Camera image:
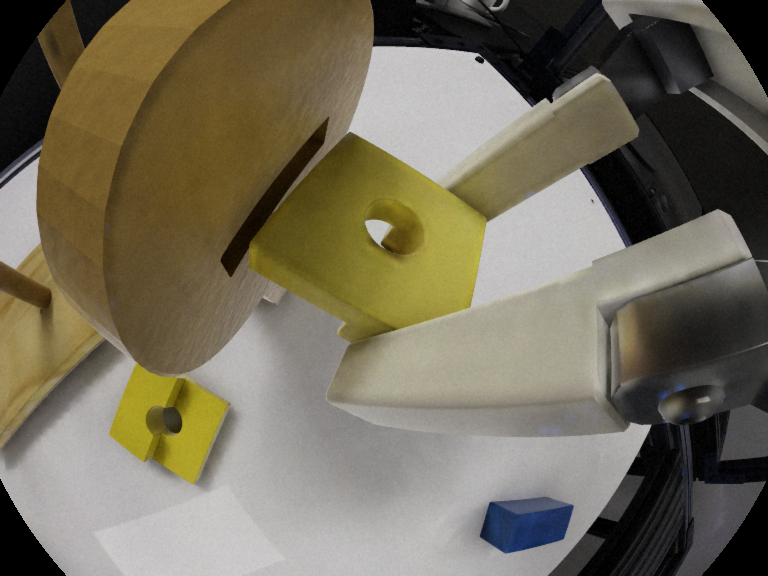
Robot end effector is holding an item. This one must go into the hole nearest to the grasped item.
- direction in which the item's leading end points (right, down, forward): [-0.85, -0.49, -0.18]

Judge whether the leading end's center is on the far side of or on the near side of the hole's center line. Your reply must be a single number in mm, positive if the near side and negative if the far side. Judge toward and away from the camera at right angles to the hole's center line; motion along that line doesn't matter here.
0.3

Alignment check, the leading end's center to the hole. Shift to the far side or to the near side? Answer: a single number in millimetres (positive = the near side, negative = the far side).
-0.3

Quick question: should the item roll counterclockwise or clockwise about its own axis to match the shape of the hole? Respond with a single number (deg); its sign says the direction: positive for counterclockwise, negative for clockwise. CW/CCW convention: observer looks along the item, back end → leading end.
9

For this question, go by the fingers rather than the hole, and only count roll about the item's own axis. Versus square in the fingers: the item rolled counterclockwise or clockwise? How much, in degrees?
0 deg
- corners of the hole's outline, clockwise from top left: [329, 115], [324, 143], [230, 278], [219, 259]

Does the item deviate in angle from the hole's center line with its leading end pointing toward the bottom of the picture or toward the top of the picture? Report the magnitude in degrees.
up, 4 deg

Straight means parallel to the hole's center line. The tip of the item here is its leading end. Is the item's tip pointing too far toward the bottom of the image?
No

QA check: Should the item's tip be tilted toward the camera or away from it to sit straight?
The tip should be tilted 2° away from the camera.

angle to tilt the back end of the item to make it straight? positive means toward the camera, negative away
+2°
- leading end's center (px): [303, 186]
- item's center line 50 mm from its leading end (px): [463, 282]
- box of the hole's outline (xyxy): [219, 115, 329, 278]
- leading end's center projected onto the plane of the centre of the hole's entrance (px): [284, 177]
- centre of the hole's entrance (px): [280, 187]
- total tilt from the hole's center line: 4 deg
